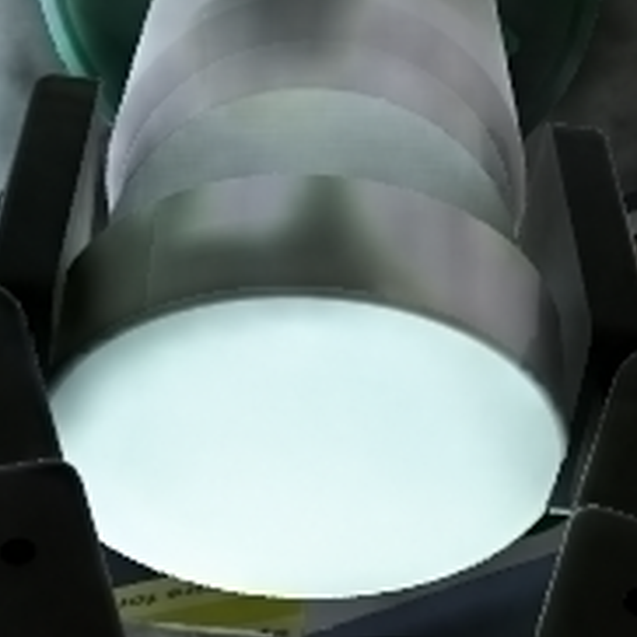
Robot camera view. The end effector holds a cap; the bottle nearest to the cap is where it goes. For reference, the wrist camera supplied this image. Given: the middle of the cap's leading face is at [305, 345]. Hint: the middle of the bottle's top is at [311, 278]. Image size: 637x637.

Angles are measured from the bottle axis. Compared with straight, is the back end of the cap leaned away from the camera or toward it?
Away from the camera
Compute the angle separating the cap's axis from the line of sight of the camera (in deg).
53
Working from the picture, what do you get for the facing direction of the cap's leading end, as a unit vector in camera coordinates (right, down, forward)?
[0.01, -0.67, 0.74]
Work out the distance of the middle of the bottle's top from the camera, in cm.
18.7 cm
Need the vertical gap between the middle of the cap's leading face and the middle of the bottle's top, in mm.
12.4
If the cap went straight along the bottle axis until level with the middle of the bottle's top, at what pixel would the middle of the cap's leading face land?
[309, 280]
